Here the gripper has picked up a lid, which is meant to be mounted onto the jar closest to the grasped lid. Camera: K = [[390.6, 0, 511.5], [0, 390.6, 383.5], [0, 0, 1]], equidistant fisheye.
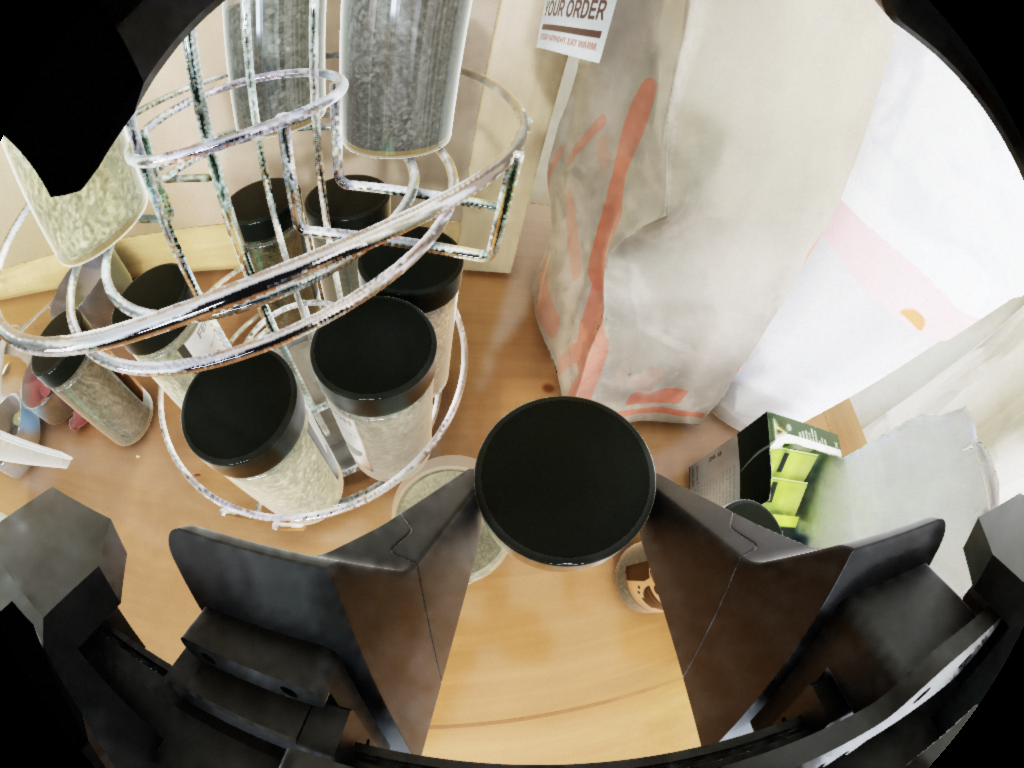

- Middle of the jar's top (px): (453, 522)
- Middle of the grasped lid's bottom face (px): (562, 489)
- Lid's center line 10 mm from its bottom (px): (566, 476)
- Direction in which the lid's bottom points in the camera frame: [0.02, 0.56, 0.83]
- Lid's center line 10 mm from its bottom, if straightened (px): (575, 478)
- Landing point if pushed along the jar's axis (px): (528, 519)

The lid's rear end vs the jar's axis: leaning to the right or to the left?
Left

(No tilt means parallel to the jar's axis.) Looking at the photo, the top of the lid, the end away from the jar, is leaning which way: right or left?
left

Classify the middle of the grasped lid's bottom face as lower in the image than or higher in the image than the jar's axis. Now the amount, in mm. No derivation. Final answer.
2 mm higher

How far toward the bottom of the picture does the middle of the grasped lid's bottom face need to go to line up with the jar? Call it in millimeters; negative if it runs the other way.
2

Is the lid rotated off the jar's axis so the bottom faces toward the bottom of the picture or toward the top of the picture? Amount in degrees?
3 deg down
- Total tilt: 13 deg
